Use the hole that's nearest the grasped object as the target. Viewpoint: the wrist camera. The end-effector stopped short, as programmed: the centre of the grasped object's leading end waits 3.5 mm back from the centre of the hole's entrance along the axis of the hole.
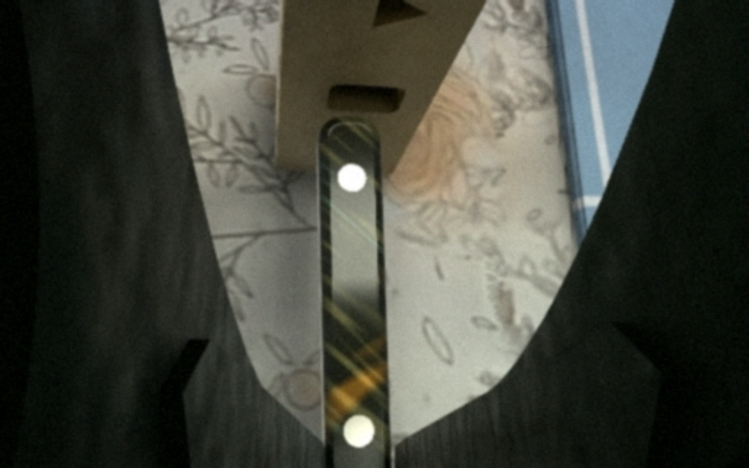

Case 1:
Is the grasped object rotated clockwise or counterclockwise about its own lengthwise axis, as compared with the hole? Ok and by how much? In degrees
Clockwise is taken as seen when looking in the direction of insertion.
Counterclockwise, 1.0°
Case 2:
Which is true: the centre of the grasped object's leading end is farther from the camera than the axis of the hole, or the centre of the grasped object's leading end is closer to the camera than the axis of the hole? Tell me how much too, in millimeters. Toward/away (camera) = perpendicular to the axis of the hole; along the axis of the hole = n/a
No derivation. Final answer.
Farther, 3 mm
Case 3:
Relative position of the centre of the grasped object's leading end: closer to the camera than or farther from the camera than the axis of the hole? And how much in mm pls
Farther, 3 mm
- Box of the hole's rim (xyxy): [325, 83, 408, 113]
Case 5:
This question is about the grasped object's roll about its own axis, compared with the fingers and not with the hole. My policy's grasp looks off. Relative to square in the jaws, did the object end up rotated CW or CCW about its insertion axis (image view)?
CW
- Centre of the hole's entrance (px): x=365, y=99
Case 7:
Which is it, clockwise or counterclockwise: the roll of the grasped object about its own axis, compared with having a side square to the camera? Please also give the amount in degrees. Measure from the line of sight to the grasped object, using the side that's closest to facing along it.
Clockwise, 7.0°
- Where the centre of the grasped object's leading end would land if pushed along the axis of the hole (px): x=347, y=105
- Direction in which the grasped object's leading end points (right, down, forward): [-0.03, -0.98, 0.20]
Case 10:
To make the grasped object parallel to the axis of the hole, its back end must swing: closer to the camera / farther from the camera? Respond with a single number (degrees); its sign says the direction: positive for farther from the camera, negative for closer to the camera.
-3.7
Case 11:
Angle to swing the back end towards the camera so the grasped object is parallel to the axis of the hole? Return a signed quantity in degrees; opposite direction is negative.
3.7
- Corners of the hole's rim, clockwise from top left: x=330, y=83, x=408, y=88, x=396, y=113, x=325, y=110
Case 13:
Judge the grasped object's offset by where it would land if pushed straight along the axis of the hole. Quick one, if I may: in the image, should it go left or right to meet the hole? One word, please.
right
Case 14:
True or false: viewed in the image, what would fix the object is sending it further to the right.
True
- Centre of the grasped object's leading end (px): x=347, y=121
